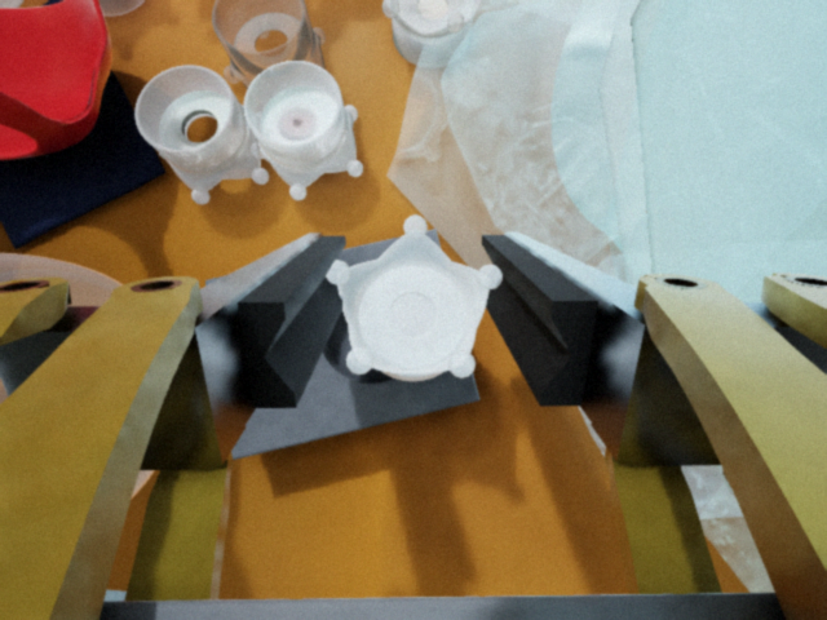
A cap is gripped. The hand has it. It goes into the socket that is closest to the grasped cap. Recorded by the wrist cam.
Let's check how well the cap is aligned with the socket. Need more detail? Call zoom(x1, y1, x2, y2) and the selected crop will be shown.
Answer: zoom(250, 220, 570, 540)
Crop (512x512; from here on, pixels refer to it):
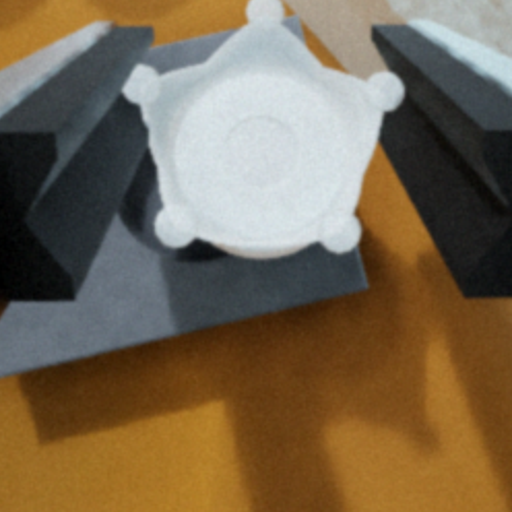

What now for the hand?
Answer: Tilt the cap's back end 10° down in the image, pivoting on its leading end. Shift the cap 15.4 mm left. Then push it straight in.

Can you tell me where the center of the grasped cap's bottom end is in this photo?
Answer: x=261, y=172

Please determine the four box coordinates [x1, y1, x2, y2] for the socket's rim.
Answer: [110, 94, 279, 262]

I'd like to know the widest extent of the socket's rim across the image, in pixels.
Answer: 170

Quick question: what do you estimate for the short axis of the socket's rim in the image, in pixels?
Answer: 166

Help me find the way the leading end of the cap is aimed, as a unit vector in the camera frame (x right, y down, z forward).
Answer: [0.00, 0.35, 0.94]

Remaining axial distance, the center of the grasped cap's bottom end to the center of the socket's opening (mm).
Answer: Unclear from nearly end-on: probably 0 to 11 mm. A look from the side would help.

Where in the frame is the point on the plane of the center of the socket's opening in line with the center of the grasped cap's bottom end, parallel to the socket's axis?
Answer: x=261, y=176

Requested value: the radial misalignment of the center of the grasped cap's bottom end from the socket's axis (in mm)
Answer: 15.4
